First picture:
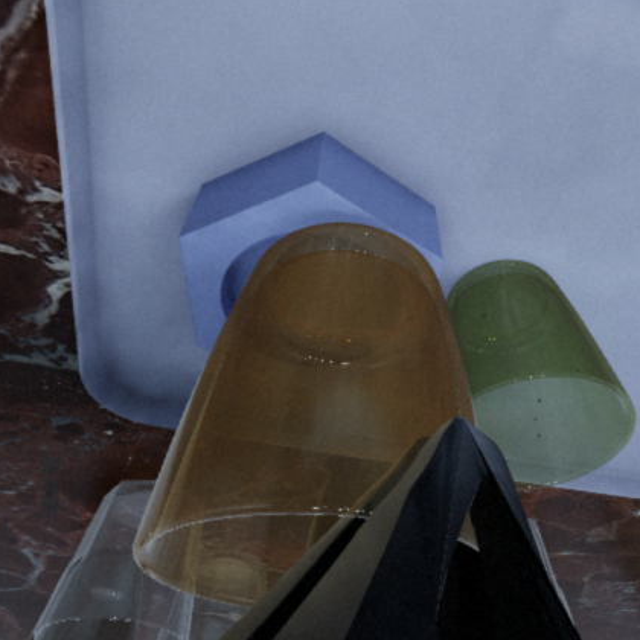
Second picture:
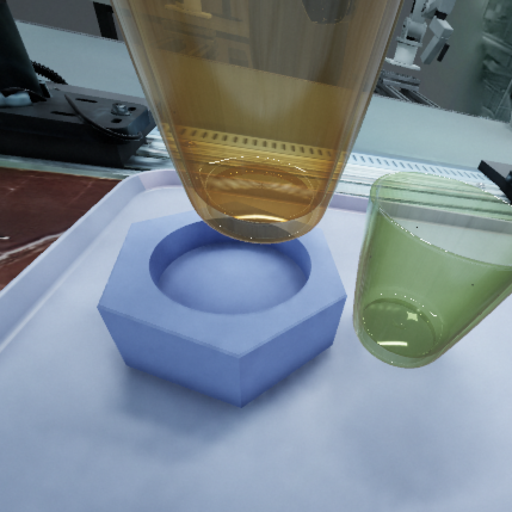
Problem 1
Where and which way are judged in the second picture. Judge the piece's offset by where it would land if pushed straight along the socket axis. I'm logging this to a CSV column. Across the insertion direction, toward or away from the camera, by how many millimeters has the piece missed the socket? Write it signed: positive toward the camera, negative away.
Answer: -23.9
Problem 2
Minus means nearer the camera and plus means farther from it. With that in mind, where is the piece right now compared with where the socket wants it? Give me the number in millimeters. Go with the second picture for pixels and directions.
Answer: +23.9 mm
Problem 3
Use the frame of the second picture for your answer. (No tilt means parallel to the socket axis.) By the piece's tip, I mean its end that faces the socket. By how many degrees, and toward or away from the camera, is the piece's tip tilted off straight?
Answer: 8 degrees, away from the camera.
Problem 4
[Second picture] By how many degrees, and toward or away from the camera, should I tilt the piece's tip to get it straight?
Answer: 8 degrees, toward the camera.
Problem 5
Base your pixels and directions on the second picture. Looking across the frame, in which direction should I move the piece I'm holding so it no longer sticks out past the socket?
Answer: To the left.
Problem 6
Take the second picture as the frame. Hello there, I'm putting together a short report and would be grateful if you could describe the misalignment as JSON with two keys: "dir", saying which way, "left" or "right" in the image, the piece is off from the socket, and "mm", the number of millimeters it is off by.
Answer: {"dir": "right", "mm": 11.6}
